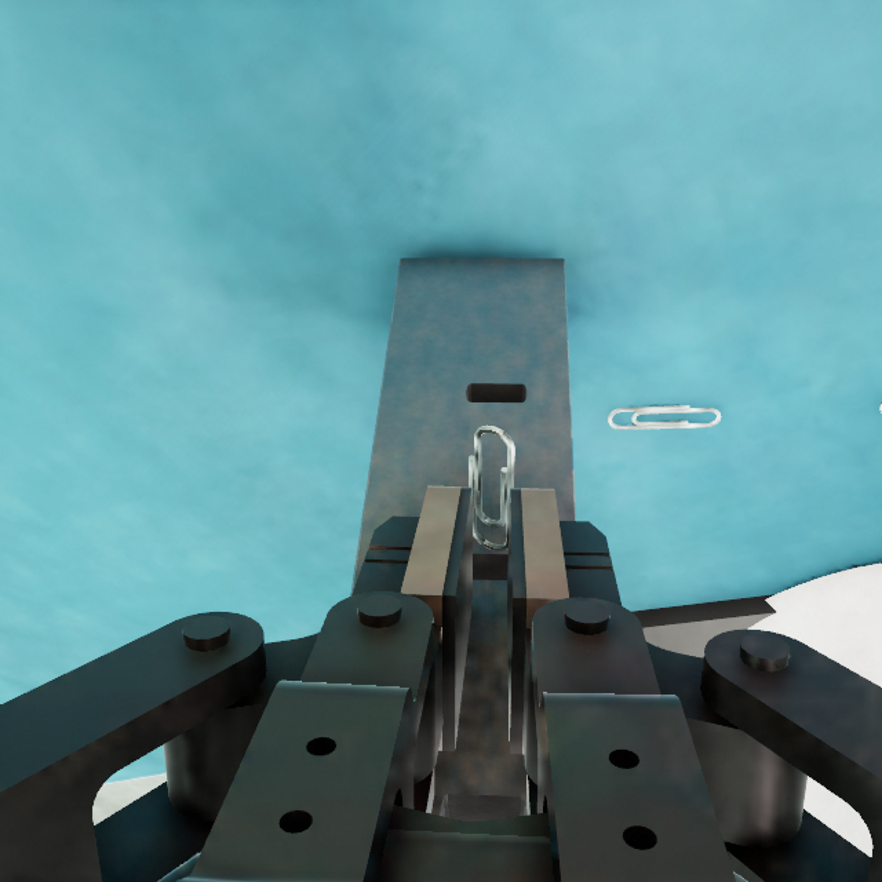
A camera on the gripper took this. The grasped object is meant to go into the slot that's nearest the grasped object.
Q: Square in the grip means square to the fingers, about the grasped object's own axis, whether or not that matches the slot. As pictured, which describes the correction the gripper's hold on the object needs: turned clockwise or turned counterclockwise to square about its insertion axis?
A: It needs to be turned counterclockwise.

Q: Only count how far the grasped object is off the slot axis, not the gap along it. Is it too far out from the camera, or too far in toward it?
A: Too far out from the camera, 2.2 mm.

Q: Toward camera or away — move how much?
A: 2.2 mm toward the camera.

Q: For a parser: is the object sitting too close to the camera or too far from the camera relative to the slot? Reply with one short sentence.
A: It is too far from the camera.

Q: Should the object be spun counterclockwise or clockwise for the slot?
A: Counterclockwise

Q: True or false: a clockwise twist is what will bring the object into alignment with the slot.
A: False

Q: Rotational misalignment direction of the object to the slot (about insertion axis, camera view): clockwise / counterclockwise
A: clockwise
